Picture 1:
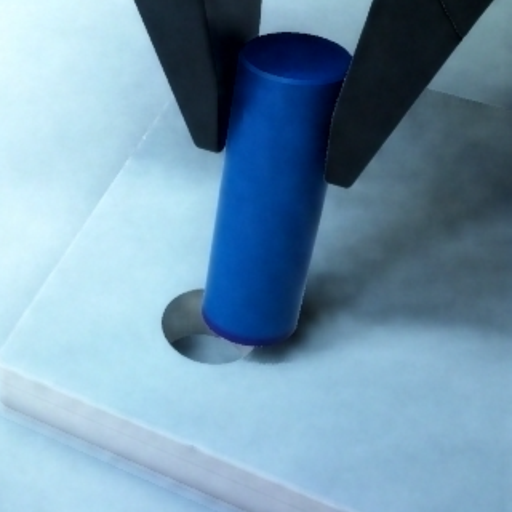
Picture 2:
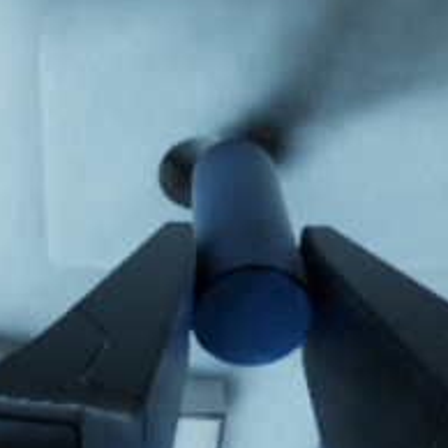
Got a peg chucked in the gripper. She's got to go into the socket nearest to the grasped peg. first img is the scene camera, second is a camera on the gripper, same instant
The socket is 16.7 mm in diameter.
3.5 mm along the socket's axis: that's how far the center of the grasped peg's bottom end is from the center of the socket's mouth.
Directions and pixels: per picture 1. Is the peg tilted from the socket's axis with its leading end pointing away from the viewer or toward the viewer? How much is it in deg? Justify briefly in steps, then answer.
If it were straight, the peg would be seen about 40° from end-on
It's seen about 50° from end-on
Its tail end leans 50 - 40 = 10° away from the viewer, so its leading end points toward the viewer
=> 10 degrees toward
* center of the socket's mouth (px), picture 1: [210, 324]
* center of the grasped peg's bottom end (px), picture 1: [248, 316]
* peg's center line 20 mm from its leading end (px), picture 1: [266, 222]
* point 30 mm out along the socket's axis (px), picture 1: [230, 203]
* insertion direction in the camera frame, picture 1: [0.05, 0.66, 0.75]
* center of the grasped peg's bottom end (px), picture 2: [234, 177]
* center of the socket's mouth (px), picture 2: [202, 174]
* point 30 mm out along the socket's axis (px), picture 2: [211, 273]
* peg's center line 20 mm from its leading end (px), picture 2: [240, 223]
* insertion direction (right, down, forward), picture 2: [0.00, -0.39, 0.92]
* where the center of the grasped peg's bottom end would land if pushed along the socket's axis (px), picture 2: [232, 168]
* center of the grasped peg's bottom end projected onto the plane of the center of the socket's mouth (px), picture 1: [245, 329]
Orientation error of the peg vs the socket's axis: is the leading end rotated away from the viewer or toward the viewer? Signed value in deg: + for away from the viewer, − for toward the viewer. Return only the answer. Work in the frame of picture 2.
10
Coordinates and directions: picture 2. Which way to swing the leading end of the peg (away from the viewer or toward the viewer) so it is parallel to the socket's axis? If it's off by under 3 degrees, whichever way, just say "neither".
toward
